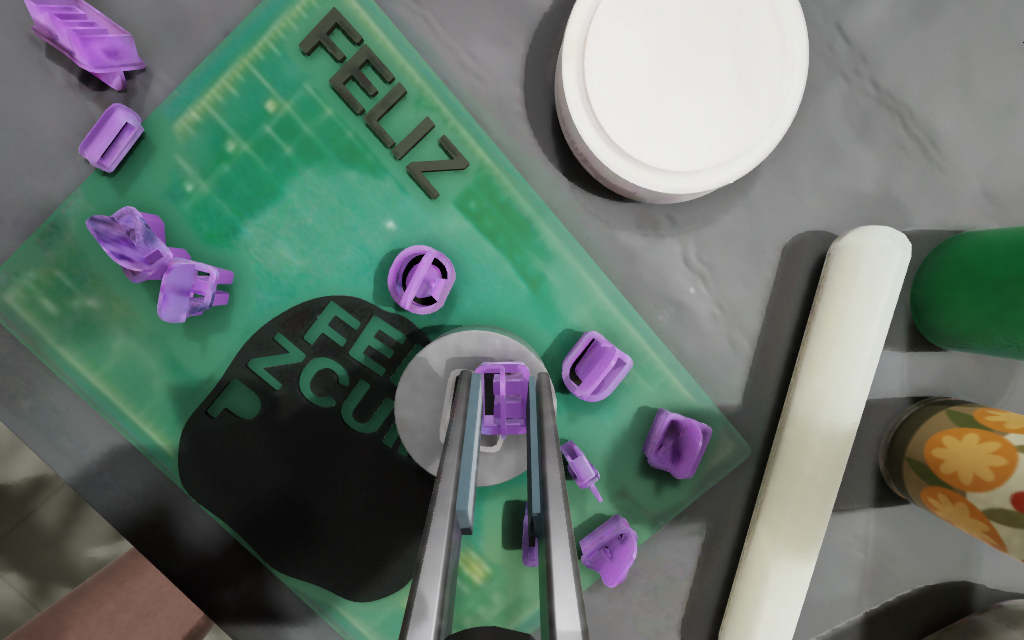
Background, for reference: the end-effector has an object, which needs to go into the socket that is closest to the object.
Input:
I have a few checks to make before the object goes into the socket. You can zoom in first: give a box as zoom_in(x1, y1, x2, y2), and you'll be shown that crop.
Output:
zoom_in(400, 310, 590, 500)
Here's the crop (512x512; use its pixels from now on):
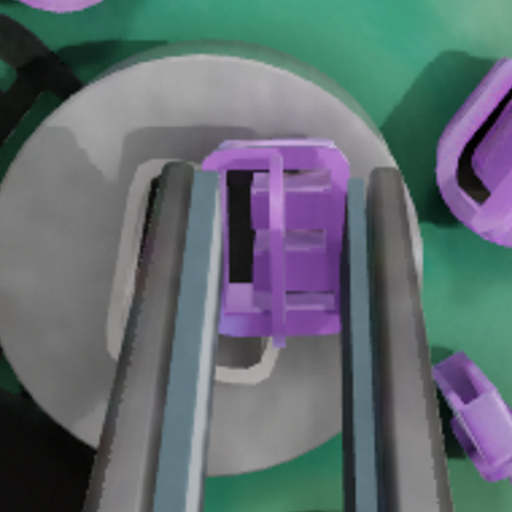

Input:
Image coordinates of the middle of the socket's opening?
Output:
(204,273)

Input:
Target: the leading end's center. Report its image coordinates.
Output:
(279,216)

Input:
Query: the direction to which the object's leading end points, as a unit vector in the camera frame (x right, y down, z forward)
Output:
[-0.01, -0.13, 0.99]

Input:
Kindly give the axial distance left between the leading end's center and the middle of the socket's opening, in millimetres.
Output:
3.8

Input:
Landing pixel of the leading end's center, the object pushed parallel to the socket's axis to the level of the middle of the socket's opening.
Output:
(279,208)

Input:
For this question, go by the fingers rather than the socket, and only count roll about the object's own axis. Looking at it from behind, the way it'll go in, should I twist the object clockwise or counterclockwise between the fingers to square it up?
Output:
clockwise

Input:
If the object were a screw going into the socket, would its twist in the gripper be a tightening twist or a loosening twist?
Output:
It would be a loosening twist of 3 degrees.

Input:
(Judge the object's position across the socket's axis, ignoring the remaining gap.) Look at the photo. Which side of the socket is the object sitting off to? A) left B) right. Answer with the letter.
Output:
B

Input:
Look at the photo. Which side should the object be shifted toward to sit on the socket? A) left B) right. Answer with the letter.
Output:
A

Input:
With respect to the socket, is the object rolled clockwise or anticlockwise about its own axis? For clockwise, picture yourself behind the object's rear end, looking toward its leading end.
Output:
Anticlockwise

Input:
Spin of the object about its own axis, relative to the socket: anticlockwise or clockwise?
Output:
Anticlockwise

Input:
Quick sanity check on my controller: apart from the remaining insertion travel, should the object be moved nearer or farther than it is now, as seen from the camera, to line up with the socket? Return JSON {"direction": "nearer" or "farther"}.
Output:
{"direction": "farther"}

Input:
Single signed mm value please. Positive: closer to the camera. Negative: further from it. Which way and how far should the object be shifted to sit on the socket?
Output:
-11.8
